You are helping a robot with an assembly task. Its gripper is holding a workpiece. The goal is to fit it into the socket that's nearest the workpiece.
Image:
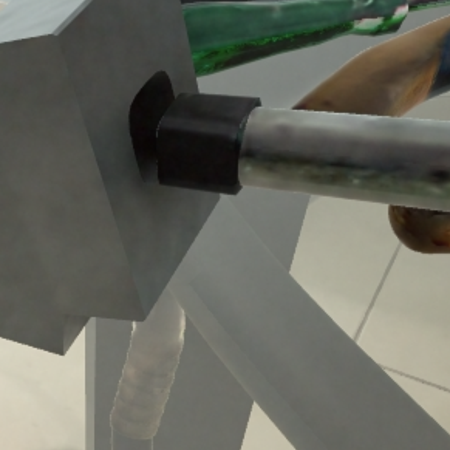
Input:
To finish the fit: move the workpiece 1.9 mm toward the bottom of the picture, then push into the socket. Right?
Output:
No. That move goes the wrong way. Tilt the workpiece's tail end 9° toward the top of the picture and 7° toward the viewer, pivoting on its leading end. Shift the workpiece 1.9 mm toward the top of the picture. Then push it straight in.
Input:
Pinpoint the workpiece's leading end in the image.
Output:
(167, 139)
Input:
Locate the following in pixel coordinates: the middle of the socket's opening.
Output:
(156, 128)
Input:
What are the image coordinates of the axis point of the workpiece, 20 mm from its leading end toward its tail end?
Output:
(284, 150)
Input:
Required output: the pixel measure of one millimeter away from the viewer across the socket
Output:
2.6
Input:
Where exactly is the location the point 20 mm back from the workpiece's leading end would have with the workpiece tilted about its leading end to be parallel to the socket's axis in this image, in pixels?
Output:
(282, 131)
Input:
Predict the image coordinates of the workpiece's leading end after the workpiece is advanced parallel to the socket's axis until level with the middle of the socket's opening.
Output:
(157, 139)
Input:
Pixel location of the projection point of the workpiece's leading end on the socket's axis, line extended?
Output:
(165, 127)
